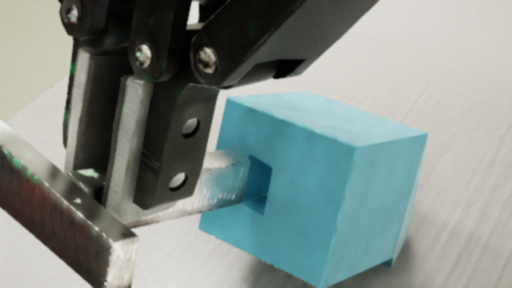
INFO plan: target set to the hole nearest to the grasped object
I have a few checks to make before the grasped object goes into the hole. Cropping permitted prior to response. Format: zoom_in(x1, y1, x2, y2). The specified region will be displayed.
zoom_in(150, 130, 300, 280)
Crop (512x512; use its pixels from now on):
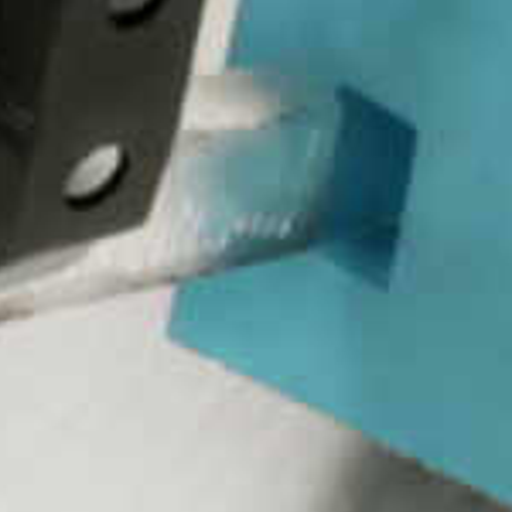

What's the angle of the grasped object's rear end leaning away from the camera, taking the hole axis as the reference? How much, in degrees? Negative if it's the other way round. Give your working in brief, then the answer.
Leading end at (299, 154)
10 mm back along its center line: (218, 169)
If it were straight, that would be at (227, 168)
The difference has a component of 10.0 px away from the camera
At about 9.69 px/mm, that's 10.0 / 9.69 = 1.0 mm
Its rear end leans asin(1.0 / 10) = 6° that way, so its leading end points toward the camera
Final answer: +6

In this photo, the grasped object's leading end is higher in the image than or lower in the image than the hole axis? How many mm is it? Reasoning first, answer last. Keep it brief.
Leading end at (299, 154), hole at (362, 186)
Gap along the axis ≈ 7.1 mm
Pushed straight in, it lands at (348, 144)
Its miss has a component of 44.2 px up in the image
Scale that way ≈ 11.65 px/mm
Offset = 44.2 / 11.65 = 3.8 mm
Final answer: higher, 3.8 mm

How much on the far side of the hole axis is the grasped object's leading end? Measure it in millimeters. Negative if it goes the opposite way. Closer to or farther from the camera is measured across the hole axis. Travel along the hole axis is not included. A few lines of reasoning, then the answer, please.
Leading end at (299, 154), hole at (362, 186)
Gap along the axis ≈ 7.1 mm
Pushed straight in, it lands at (348, 144)
Its miss has a component of 4.9 px away from the camera
Scale that way ≈ 9.47 px/mm
Offset = 4.9 / 9.47 = 0.5 mm
Final answer: +0.5

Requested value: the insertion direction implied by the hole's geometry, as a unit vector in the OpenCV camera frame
[0.57, -0.09, 0.82]

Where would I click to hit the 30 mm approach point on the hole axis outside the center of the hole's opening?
(142, 235)
